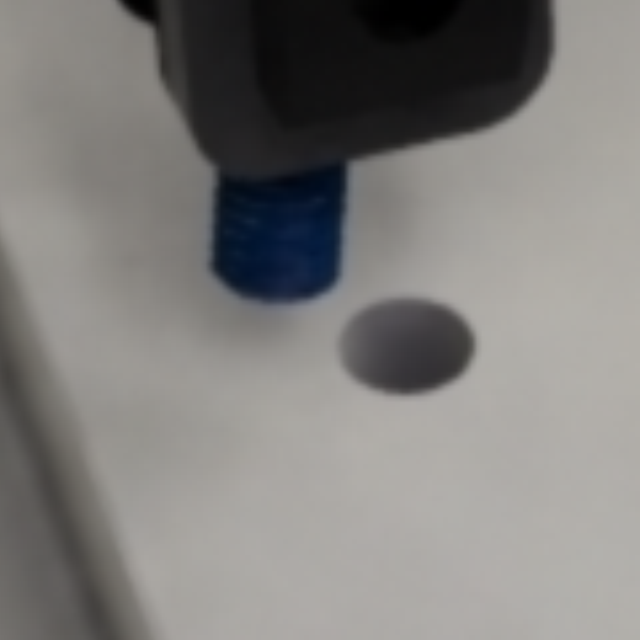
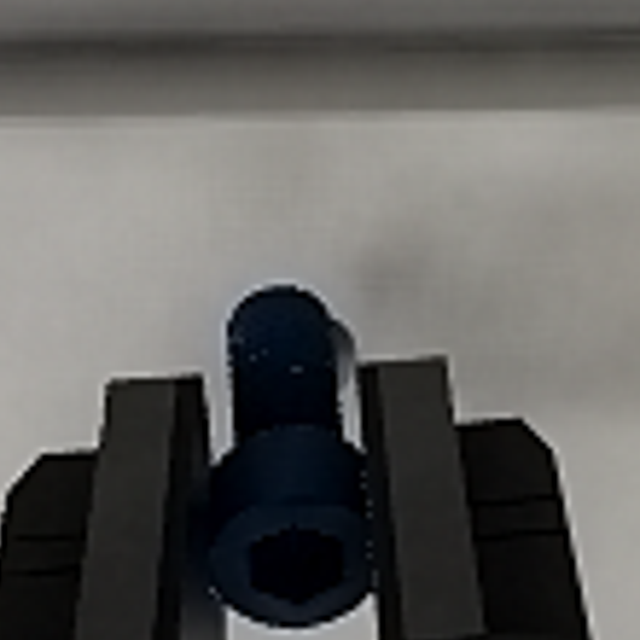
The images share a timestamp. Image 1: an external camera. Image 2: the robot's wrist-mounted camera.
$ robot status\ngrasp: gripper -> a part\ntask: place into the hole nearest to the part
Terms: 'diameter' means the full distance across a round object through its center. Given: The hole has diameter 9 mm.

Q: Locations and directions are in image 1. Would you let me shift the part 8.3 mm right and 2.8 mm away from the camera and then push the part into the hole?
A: Not yet. Tilt the part's tail end 4° left and 11° towards the camera, pivoting on its leading end. Then make that move, and slide it straight in.
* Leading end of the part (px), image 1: (275, 271)
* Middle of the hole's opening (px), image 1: (405, 343)
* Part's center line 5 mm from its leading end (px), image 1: (278, 203)
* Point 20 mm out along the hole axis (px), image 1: (403, 113)
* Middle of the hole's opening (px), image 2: (303, 356)
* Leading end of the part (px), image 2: (279, 323)
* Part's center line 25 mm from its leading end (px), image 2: (293, 531)
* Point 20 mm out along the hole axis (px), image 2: (272, 489)
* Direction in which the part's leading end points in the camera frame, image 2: [-0.12, -0.55, 0.83]
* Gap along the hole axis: 9.5 mm
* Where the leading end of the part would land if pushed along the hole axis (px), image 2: (293, 265)
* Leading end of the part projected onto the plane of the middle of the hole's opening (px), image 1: (280, 377)

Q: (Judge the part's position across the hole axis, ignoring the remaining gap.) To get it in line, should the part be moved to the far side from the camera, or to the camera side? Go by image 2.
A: To the far side from the camera, 8.4 mm.

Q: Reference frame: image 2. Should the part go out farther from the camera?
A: Yes
